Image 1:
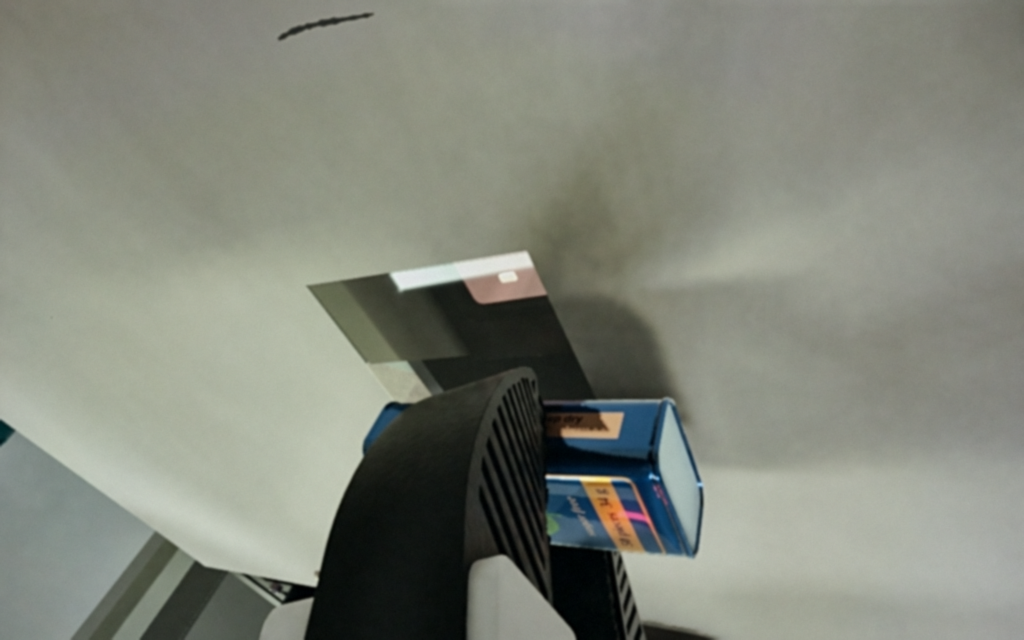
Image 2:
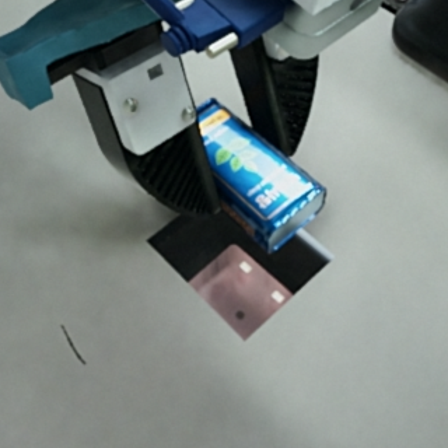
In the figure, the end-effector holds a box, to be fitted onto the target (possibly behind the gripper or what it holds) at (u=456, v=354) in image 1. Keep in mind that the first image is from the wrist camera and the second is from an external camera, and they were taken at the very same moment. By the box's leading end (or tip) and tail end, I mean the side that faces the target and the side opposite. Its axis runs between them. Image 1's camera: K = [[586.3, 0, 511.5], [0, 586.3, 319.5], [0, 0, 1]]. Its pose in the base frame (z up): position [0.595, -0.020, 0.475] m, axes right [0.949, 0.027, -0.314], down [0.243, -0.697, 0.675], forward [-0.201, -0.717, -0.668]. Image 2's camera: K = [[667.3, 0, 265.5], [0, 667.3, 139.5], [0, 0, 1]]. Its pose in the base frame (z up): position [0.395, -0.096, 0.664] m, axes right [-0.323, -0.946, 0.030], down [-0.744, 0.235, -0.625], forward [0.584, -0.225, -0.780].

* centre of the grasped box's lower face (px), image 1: [540, 439]
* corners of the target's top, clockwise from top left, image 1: [303, 285], [526, 248], [609, 424], [410, 424]
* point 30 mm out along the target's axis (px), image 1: [410, 442]
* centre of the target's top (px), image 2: [240, 249]
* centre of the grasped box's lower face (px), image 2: [240, 182]
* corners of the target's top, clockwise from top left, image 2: [144, 241], [235, 171], [336, 257], [244, 342]
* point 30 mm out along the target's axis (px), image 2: [240, 216]
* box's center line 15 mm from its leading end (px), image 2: [240, 165]
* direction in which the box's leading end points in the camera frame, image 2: [-0.03, 0.62, 0.78]
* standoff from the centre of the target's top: 1.3 cm
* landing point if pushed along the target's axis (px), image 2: [240, 197]
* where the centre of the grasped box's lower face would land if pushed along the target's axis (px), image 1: [552, 402]

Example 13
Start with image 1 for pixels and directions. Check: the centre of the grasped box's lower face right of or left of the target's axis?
right

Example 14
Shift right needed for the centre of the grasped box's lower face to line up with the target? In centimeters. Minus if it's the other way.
-3.0

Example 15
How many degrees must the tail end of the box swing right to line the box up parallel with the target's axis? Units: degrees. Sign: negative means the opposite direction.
0

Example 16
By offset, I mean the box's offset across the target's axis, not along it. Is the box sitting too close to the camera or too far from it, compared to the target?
Too far

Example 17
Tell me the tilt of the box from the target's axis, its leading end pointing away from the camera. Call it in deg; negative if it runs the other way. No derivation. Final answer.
0
